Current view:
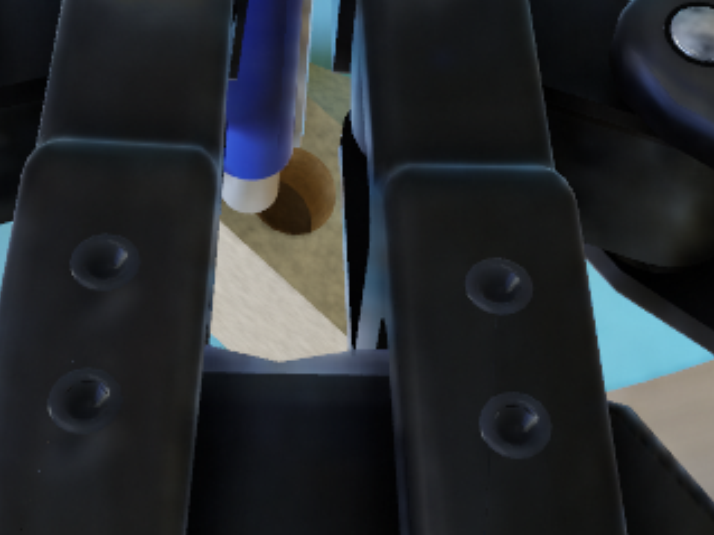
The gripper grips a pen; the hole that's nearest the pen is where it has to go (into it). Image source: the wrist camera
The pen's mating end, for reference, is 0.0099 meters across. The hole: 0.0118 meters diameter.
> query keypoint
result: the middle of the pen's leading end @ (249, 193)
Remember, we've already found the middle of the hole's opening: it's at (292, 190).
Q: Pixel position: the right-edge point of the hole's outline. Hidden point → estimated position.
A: (336, 194)

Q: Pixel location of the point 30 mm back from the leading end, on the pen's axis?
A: (259, 27)

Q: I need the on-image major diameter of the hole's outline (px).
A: 93 px

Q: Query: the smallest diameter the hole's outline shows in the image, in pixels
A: 84 px

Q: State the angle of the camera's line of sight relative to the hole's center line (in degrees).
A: 26°

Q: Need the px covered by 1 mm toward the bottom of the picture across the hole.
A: 7.5

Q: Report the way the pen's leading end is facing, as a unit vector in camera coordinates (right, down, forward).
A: [-0.06, 0.75, 0.66]

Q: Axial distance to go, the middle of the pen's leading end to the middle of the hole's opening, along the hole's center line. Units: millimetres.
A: 11.1 mm

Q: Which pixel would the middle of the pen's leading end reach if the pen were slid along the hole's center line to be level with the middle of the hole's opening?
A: (226, 224)

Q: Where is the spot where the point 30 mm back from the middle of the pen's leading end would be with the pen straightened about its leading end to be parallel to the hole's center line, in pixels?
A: (318, 95)

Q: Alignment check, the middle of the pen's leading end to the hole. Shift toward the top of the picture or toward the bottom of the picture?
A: up

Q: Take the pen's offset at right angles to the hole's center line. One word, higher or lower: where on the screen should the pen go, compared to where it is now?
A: higher

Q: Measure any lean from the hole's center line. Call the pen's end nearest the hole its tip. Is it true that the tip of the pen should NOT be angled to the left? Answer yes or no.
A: no

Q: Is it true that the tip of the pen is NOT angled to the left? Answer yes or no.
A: yes

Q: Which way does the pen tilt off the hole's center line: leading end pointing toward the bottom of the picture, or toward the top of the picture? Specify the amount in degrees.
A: down, 16°

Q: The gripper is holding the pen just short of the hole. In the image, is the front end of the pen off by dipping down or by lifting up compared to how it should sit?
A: down

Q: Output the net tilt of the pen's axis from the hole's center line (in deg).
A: 20°
